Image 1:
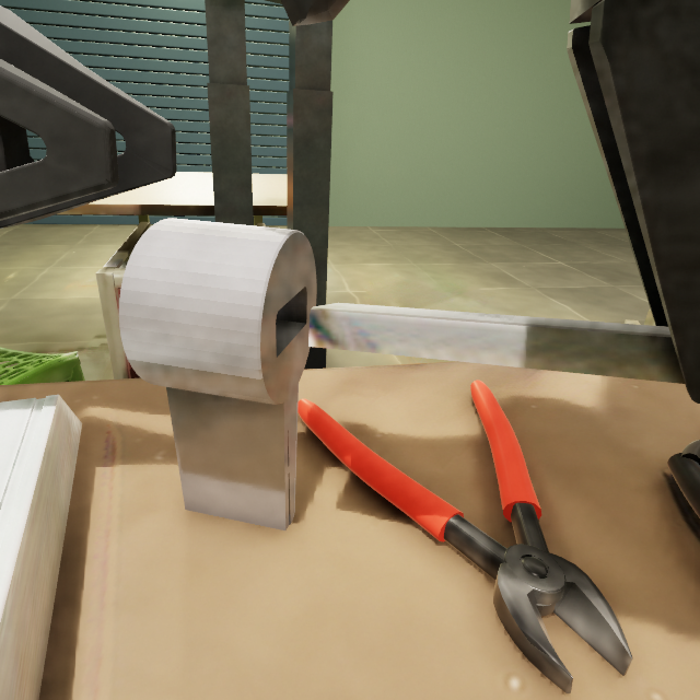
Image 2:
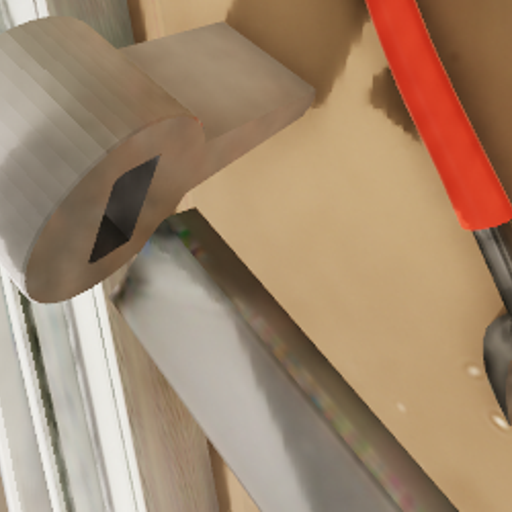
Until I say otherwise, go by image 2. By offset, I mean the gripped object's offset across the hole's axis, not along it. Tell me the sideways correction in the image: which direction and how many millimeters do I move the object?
Right, 2 mm

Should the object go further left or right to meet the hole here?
right

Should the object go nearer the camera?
Yes

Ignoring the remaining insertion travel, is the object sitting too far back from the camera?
Yes.

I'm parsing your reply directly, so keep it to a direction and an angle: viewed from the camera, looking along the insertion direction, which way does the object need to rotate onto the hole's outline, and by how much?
counterclockwise 14.2°

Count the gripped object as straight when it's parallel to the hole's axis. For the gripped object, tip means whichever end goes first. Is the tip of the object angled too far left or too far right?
Too far right

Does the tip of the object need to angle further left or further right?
Further left

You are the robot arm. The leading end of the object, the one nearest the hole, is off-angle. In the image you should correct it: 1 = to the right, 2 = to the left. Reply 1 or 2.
2
